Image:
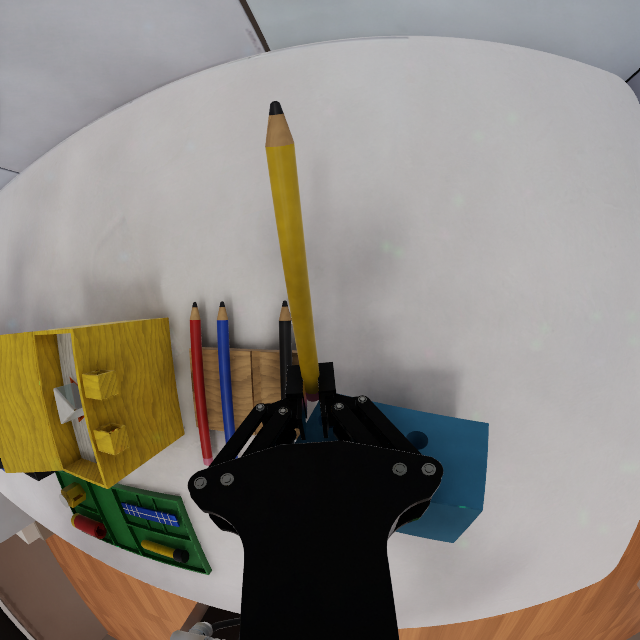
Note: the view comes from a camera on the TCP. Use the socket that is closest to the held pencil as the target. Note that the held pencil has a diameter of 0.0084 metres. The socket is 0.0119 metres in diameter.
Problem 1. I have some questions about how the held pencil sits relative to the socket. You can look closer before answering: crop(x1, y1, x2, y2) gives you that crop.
crop(270, 340, 370, 440)
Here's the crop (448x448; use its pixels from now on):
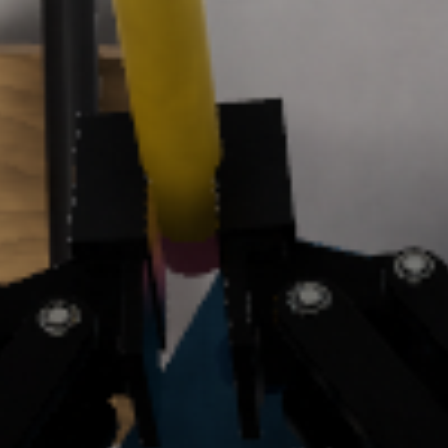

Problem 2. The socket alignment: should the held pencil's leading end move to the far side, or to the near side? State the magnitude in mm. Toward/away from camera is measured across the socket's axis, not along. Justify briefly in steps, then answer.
Leading end at (195, 249), socket at (264, 356)
Gap along the axis ≈ 16.9 mm
Pushed straight in, it lands at (208, 342)
Its miss has a component of 19.9 px to the far side
Scale that way ≈ 6.32 px/mm
Offset = 19.9 / 6.32 = 3.1 mm
Answer: Near side, 3.1 mm

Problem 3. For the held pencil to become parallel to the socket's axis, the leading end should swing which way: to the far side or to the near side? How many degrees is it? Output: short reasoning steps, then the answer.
If it were straight, the held pencil would be seen about 44° from end-on
It's seen about 35° from end-on
Its tail end leans 44 - 35 = 9° to the near side, so its leading end points to the far side
Answer: Near side, 9°
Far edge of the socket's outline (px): (258, 319)
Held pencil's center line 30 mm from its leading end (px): (169, 71)
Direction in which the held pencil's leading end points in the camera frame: [0.07, 0.75, 0.65]
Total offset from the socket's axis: 7.2 mm
